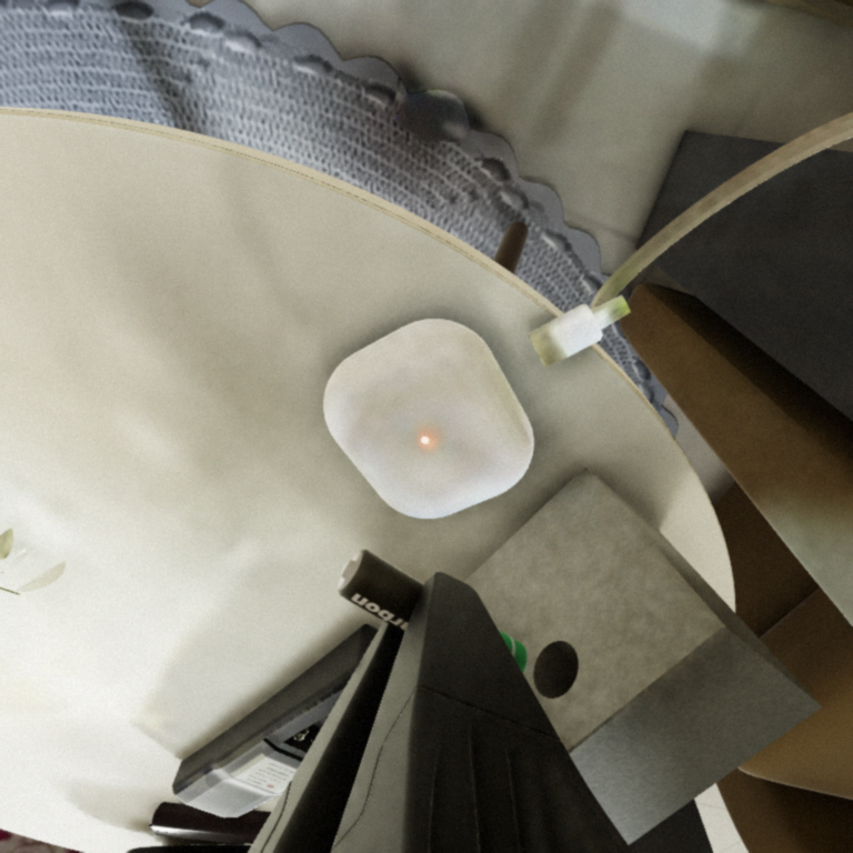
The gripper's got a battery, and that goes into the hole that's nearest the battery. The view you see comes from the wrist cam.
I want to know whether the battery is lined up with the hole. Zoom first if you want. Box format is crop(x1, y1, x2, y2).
crop(350, 470, 660, 780)
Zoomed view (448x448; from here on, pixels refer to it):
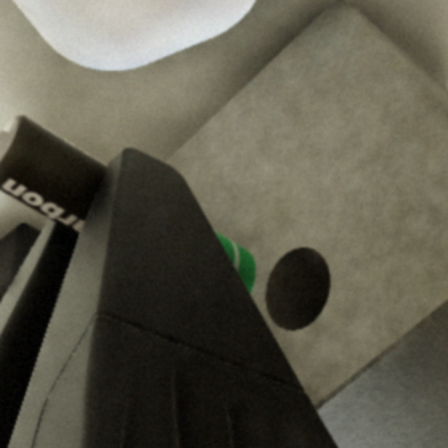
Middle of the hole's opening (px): (296, 287)
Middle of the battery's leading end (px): (235, 283)
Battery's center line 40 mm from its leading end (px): (19, 156)
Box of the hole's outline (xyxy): [265, 247, 330, 330]
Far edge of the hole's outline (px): (271, 272)
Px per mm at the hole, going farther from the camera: 4.8
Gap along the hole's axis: 12.5 mm
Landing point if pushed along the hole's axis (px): (288, 316)
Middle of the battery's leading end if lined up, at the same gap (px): (244, 254)
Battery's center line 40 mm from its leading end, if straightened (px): (32, 159)
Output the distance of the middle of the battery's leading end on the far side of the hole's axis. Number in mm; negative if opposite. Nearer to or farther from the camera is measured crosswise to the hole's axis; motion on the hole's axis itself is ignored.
-1.0
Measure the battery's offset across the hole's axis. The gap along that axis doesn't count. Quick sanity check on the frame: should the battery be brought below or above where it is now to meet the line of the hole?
Above
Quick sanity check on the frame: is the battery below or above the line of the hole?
Below
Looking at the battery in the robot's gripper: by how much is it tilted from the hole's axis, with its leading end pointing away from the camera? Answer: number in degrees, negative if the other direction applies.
-7
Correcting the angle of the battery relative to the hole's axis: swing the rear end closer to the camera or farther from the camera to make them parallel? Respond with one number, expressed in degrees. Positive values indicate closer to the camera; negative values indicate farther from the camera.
7
